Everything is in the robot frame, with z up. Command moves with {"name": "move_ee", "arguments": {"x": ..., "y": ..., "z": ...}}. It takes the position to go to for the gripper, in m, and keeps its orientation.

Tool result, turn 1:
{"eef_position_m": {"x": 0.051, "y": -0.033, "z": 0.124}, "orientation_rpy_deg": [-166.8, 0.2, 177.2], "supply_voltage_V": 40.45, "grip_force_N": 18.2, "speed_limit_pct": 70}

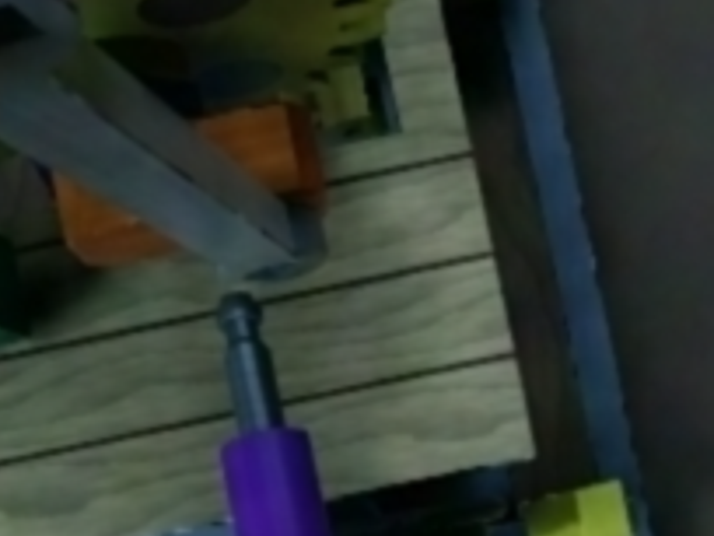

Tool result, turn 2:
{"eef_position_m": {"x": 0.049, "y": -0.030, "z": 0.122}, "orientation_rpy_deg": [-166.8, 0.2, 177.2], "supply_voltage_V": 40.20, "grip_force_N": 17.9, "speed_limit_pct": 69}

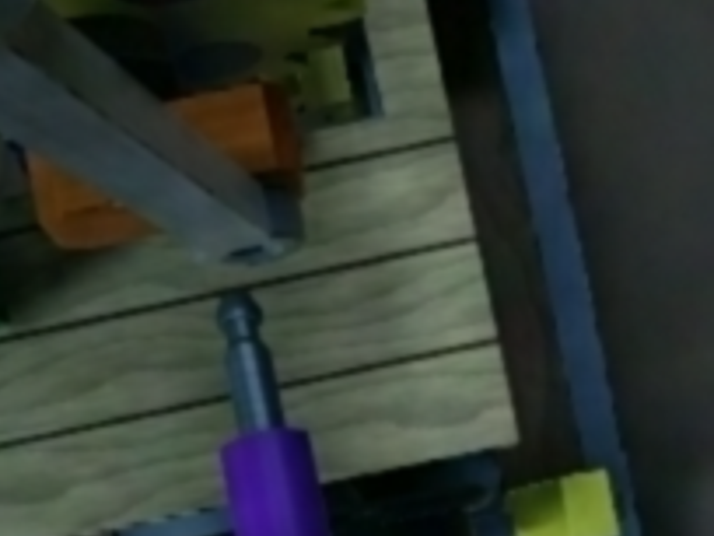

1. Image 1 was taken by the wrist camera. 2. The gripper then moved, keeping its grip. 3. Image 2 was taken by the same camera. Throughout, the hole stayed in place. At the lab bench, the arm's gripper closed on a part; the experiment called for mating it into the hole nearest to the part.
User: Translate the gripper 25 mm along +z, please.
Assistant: {"name": "move_ee", "arguments": {"x": 0.049, "y": -0.030, "z": 0.147}}
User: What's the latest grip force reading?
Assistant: 17.9 N
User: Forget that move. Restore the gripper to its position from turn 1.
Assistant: {"name": "move_ee", "arguments": {"x": 0.051, "y": -0.033, "z": 0.124}}
